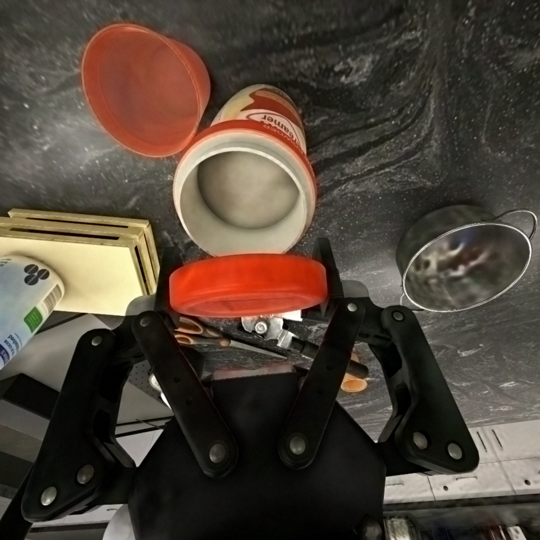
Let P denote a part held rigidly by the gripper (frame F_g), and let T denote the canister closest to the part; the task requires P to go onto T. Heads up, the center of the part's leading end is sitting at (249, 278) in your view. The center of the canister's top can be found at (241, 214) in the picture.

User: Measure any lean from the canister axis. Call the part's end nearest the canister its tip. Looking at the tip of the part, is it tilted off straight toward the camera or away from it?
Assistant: Toward

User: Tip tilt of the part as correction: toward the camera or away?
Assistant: As correction, the tip should be tilted 33° away from the camera.

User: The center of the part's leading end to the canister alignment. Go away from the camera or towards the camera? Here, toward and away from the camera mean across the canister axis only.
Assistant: towards

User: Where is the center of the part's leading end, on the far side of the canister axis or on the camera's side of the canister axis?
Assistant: far side

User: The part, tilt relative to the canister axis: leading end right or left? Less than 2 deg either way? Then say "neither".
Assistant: left

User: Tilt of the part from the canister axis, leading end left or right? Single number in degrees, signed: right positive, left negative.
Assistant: -12

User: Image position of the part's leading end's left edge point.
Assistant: (170, 281)

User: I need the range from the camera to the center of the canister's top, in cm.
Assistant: 14.5 cm

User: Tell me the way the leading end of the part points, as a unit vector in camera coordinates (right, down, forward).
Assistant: [-0.07, -0.96, 0.27]

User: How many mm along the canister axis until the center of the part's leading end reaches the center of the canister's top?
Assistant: 22 mm

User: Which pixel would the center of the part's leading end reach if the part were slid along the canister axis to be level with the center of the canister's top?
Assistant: (253, 252)
